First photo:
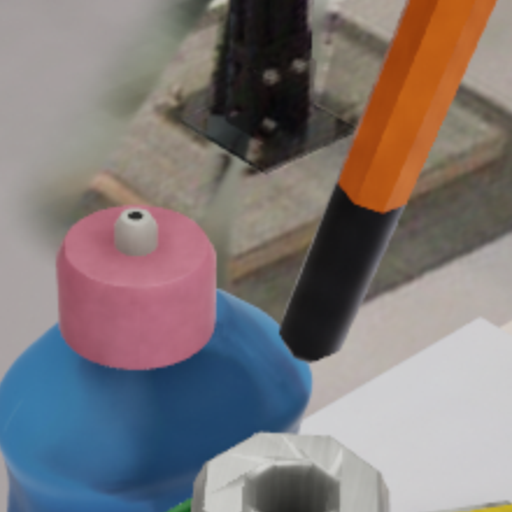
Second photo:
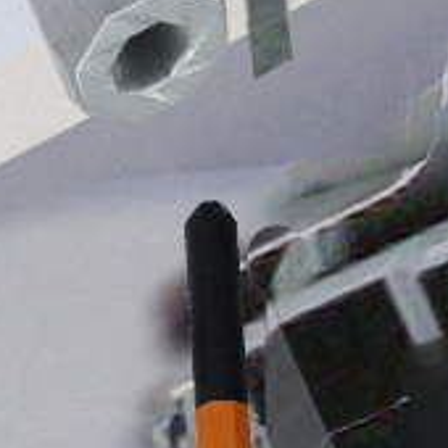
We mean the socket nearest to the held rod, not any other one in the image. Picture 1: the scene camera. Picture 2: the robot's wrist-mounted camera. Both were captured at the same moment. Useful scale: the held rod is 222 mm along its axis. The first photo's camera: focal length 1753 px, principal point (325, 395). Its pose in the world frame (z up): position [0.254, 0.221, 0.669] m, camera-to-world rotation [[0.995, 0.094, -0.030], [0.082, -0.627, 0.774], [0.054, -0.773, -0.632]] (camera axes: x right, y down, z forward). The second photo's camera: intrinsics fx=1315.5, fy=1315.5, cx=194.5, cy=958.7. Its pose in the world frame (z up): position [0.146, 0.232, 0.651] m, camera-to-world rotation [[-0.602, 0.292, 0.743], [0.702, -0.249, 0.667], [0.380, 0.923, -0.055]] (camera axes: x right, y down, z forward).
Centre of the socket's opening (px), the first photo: (291, 490)
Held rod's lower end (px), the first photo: (305, 347)
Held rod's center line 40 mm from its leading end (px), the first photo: (410, 96)
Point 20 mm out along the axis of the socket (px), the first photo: (299, 357)
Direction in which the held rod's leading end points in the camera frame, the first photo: [-0.25, 0.56, 0.79]
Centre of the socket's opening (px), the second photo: (152, 59)
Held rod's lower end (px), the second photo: (209, 208)
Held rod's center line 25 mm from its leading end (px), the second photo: (220, 393)
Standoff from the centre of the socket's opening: 22.0 mm
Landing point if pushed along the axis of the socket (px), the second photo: (146, 62)
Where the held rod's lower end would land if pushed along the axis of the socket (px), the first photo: (296, 494)
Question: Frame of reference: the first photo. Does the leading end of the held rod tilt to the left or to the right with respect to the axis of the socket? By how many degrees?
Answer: Left, 12°
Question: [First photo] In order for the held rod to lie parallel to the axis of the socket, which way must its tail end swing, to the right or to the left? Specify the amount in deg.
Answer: Left, 12°
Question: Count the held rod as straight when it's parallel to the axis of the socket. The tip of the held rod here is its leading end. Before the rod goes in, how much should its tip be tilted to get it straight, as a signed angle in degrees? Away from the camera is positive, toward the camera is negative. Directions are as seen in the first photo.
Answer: -15°
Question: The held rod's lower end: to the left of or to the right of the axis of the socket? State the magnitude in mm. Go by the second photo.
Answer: Left, 0.9 mm
